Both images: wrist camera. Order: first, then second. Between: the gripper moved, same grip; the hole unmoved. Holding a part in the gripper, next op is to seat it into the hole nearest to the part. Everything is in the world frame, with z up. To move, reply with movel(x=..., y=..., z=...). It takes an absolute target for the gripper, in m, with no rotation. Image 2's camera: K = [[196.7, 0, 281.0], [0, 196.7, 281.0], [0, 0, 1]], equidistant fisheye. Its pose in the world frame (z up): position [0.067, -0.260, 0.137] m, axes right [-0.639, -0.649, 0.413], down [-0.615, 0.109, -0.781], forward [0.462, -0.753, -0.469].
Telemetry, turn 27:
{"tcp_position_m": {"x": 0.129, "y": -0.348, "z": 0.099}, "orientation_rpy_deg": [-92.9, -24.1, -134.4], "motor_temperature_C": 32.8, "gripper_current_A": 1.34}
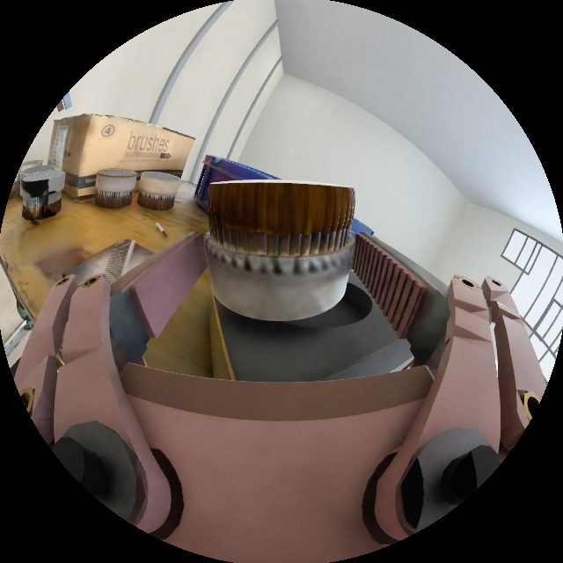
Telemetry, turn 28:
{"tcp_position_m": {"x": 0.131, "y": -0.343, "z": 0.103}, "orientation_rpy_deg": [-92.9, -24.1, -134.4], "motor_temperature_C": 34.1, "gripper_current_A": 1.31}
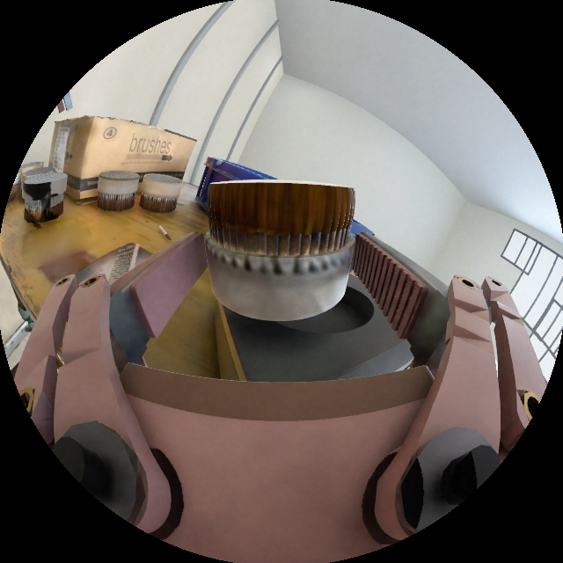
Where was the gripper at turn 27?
{"x": 0.129, "y": -0.348, "z": 0.099}
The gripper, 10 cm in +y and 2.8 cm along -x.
movel(x=0.103, y=-0.243, z=0.103)
